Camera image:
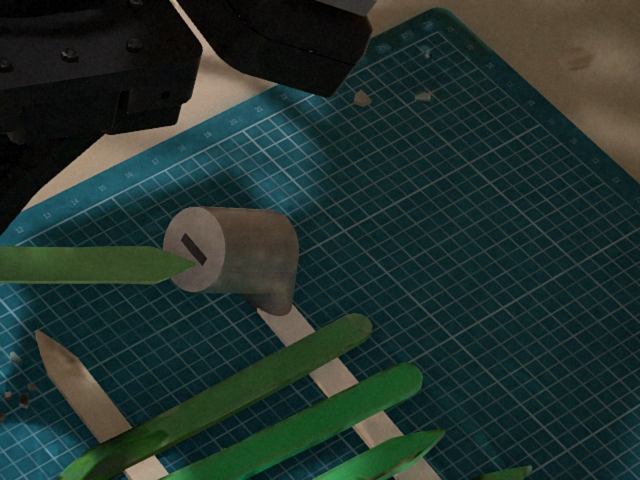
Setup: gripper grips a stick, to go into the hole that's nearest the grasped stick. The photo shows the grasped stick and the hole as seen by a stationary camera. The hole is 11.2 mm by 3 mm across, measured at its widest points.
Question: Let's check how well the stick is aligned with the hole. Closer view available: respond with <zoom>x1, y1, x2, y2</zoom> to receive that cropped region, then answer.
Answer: <zoom>70, 190, 230, 350</zoom>
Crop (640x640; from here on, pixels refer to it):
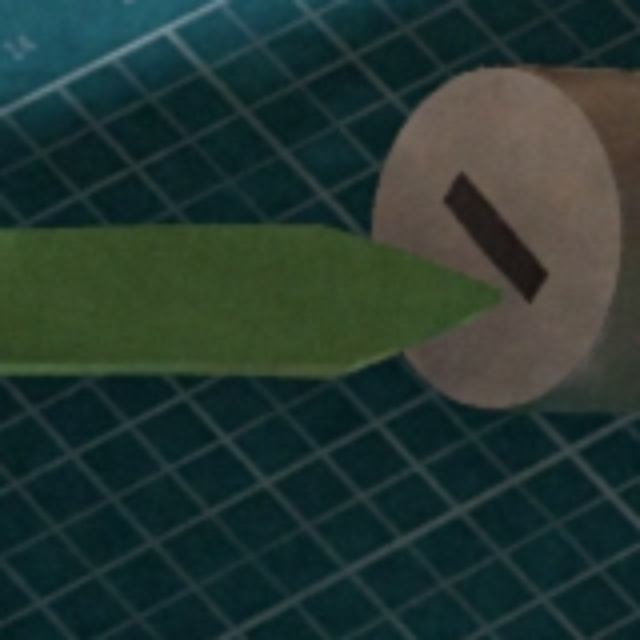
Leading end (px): [495, 301]
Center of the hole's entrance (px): [495, 237]
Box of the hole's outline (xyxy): [440, 168, 549, 306]
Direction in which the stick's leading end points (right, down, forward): [0.77, 0.01, 0.63]
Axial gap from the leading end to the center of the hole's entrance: 1.8 mm
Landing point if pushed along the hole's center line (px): [513, 301]
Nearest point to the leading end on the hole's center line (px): [477, 237]
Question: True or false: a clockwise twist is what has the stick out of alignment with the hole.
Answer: True
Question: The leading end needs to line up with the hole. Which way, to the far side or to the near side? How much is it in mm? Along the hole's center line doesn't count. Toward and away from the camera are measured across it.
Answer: Far side, 1.9 mm
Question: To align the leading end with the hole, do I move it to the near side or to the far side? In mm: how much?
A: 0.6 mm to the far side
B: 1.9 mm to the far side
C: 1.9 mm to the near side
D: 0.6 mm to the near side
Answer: B
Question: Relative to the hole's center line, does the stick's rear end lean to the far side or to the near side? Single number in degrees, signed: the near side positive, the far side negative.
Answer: -11
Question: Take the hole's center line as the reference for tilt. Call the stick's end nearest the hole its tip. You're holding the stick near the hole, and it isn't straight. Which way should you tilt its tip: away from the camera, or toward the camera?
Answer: away
